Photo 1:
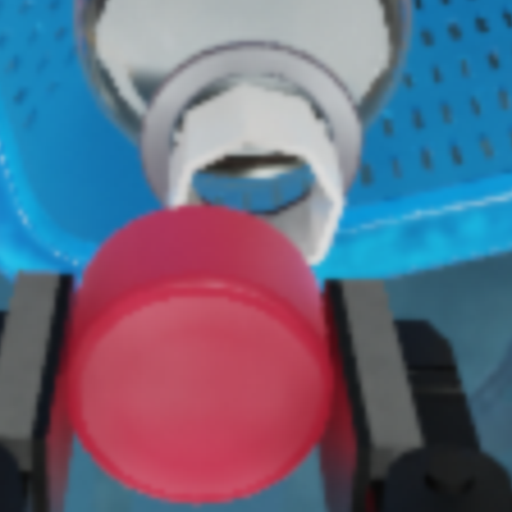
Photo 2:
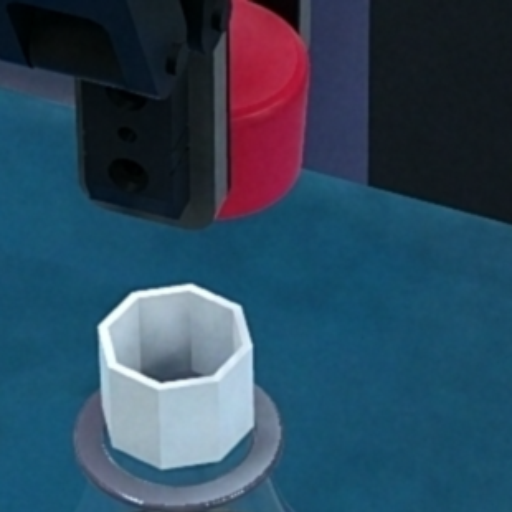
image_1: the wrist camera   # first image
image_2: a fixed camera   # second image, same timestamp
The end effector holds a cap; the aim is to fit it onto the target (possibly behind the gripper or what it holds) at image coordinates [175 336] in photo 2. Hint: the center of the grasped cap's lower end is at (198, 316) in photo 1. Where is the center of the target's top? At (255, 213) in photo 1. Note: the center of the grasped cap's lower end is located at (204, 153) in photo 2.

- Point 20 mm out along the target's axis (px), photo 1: (260, 285)
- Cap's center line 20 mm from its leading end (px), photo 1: (198, 398)
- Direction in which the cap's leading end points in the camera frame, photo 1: [-0.01, -0.20, 0.98]
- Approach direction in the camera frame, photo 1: [-0.01, -0.27, 0.96]
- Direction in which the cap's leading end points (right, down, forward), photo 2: [-0.06, 0.69, 0.72]
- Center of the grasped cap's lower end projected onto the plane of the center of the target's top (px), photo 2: (208, 307)
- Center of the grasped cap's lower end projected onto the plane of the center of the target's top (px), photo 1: (198, 195)

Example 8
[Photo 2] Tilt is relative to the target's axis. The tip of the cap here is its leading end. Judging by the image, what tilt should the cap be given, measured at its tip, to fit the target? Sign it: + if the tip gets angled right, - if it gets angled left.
4°

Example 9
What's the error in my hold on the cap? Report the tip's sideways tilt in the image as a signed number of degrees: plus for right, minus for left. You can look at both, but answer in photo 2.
-4°

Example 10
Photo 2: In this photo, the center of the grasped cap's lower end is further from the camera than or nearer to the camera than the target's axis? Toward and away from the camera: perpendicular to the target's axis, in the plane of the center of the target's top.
Further

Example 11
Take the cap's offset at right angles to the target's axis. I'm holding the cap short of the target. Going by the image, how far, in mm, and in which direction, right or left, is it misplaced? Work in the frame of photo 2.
5.4 mm, right

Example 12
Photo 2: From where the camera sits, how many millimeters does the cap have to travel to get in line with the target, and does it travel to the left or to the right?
5.4 mm, to the left
